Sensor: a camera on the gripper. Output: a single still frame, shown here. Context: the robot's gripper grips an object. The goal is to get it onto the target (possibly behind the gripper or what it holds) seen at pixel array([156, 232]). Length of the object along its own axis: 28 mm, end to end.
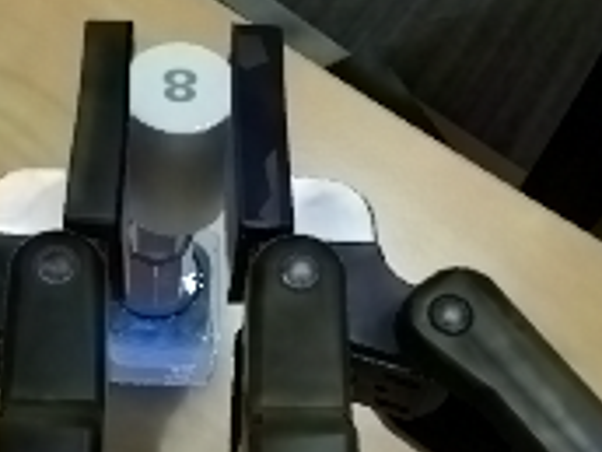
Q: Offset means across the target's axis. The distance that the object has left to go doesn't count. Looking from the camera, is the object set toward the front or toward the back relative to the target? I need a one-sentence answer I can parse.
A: It is set toward the front.

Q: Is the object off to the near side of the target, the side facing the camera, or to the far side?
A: near

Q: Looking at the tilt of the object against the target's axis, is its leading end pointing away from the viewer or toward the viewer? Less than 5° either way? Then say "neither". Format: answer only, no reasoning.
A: Toward

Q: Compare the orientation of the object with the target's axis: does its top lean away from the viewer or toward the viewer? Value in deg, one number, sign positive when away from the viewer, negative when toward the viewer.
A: 10
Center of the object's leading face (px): (173, 190)
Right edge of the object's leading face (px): (228, 192)
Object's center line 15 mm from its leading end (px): (177, 136)
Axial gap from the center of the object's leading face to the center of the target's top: 24.0 mm
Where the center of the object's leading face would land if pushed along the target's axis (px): (170, 243)
